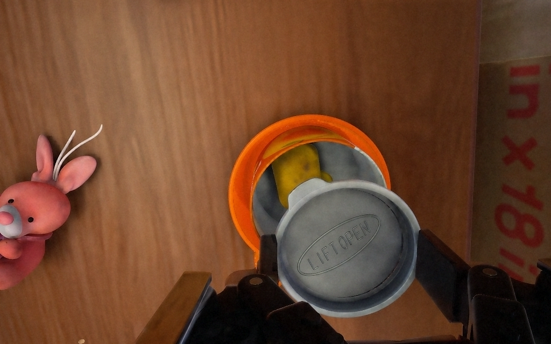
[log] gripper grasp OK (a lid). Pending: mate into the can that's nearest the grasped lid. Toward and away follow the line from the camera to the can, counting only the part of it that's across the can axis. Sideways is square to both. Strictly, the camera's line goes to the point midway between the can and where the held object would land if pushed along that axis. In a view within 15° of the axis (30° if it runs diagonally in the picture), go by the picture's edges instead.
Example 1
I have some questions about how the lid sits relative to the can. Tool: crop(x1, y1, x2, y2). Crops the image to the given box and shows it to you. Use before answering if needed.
crop(150, 14, 480, 344)
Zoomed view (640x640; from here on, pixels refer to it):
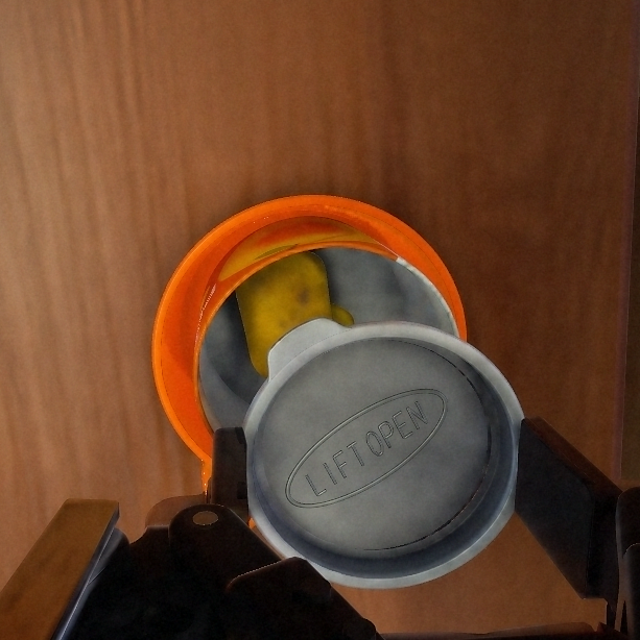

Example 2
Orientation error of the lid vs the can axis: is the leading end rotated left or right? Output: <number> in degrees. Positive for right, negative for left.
1

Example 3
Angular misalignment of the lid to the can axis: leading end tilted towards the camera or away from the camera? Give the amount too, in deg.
1° away

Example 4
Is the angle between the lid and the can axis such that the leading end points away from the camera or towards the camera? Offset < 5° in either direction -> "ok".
ok

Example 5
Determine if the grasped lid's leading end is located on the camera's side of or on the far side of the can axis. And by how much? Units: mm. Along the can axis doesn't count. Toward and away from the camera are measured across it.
20.8 mm to the far side

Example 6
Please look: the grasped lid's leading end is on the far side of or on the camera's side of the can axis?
far side

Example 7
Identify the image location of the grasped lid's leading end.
[375, 446]

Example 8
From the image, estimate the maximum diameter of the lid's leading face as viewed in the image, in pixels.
252

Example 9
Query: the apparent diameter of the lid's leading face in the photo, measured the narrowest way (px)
229

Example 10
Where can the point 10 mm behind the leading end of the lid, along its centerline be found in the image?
[384, 465]

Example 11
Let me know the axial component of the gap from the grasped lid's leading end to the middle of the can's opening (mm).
2.0

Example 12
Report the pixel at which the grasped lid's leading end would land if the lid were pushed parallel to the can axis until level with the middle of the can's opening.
[373, 442]
